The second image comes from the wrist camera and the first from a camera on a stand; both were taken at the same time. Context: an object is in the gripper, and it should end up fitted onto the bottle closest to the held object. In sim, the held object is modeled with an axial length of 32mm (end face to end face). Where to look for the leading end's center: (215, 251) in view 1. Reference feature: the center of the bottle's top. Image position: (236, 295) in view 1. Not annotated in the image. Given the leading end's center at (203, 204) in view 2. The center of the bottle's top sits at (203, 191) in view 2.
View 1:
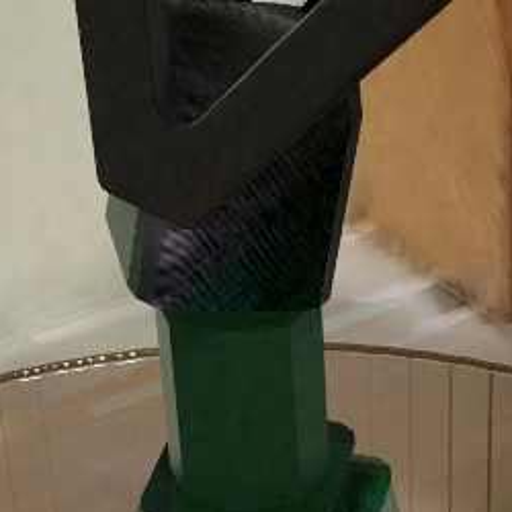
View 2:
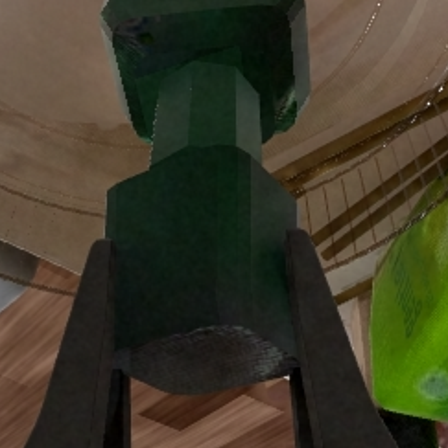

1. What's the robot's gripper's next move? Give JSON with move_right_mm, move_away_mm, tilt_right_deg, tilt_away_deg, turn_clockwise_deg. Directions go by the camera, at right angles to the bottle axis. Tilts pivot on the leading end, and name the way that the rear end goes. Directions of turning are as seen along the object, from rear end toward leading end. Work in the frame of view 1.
{"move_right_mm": 2.5, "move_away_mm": -1.4, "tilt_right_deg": -12, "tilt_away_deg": 4, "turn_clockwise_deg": 0}
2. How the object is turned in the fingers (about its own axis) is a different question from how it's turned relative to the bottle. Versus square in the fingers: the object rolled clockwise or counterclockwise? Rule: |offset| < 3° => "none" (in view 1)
counterclockwise
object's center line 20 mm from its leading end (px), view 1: (236, 126)
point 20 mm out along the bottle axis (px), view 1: (227, 168)
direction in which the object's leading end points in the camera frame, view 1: [-0.15, 0.83, 0.54]
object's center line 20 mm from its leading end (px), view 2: (203, 300)
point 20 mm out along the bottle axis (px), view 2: (200, 268)
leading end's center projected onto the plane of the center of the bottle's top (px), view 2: (204, 180)
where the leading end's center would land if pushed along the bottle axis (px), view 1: (219, 291)
